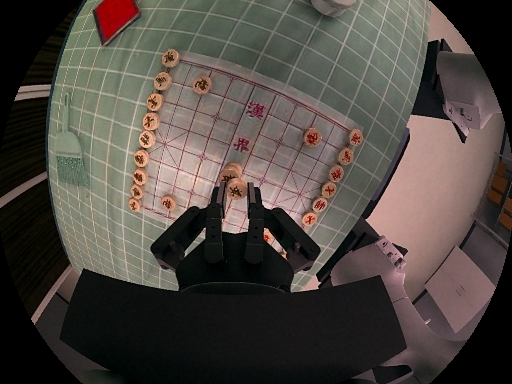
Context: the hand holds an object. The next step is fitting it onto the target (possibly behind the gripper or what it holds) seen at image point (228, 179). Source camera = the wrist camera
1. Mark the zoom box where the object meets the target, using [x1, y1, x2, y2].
[190, 130, 290, 230]
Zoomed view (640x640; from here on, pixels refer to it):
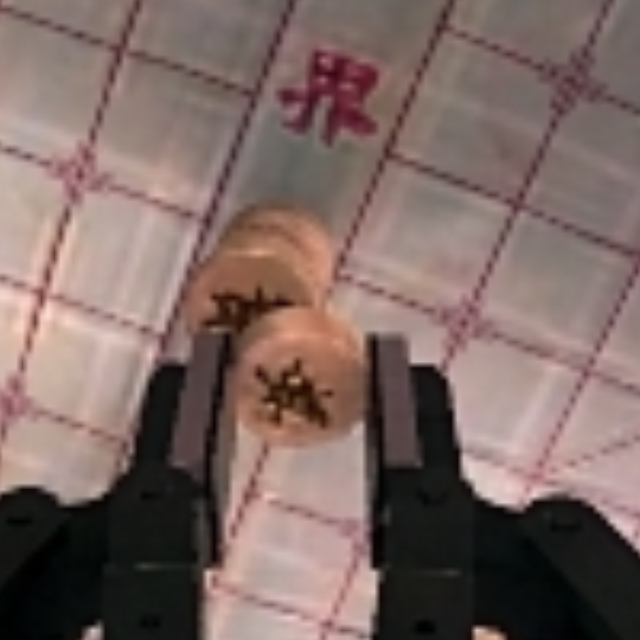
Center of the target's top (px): [249, 316]
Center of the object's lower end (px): [300, 361]
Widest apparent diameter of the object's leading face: 139 px
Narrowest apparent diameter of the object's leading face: 113 px
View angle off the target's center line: 21 deg

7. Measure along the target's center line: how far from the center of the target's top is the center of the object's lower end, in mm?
Can't tell exactly from this far: about 0 to 17 mm. A closer look would help.
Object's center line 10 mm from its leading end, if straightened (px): [296, 383]
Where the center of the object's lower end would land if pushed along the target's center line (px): [303, 349]

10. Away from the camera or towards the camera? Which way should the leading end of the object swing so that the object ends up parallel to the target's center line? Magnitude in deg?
Unclear from this view: somewhere between 0 deg and 29 deg away. A closer look or another angle would help.

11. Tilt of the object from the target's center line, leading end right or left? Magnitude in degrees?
Hard to tell from this view: somewhere between 12 deg left and 16 deg right. A closer look or another angle would help.

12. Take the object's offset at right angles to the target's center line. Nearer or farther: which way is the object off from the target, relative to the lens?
Farther

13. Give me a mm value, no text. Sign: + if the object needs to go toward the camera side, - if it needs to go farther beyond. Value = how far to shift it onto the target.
3.3
